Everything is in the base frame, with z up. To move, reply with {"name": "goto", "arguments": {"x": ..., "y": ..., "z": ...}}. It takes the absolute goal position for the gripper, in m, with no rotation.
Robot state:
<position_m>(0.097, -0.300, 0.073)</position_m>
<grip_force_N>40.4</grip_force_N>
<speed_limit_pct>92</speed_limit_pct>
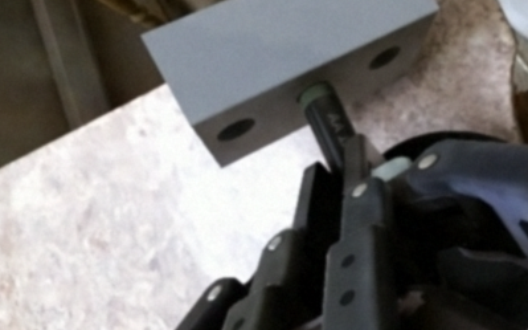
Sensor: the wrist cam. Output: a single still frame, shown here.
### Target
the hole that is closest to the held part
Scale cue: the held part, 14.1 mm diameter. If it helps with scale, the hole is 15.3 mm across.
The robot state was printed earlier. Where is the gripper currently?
(0.097, -0.300, 0.073)
